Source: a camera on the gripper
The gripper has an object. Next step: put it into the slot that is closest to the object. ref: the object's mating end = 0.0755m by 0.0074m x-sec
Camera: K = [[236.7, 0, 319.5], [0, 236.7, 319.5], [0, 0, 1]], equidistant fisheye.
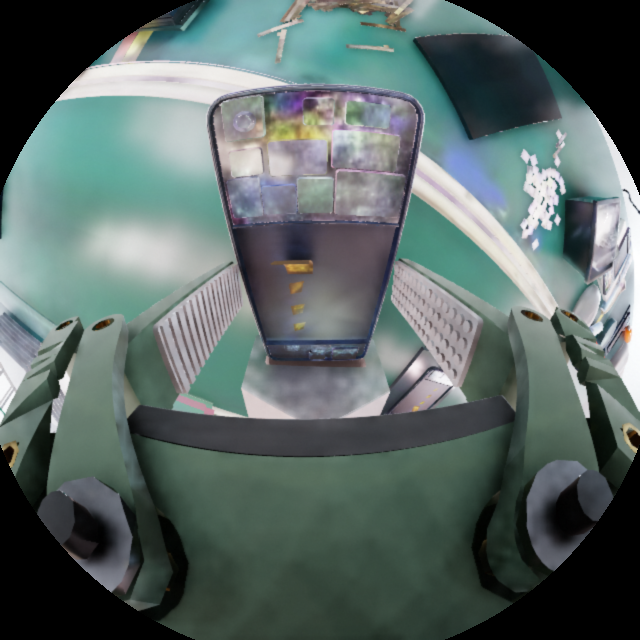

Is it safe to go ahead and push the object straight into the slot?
No. Tilt the object's tail end 3° right and 19° away from the camera, pivoting on its leading end. Then push it straight in.
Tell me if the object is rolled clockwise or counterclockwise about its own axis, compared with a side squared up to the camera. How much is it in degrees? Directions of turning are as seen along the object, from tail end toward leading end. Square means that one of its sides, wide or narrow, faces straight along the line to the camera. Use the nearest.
0°
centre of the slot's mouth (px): [316, 361]
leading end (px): [316, 357]
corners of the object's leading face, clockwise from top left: [274, 353], [358, 352], [359, 360], [274, 362]
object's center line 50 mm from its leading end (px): [316, 317]
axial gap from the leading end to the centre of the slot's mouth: 0.37 cm
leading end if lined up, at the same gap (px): [316, 357]
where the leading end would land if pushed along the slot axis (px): [316, 361]
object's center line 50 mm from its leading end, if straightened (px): [321, 301]
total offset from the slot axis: 0.03 cm
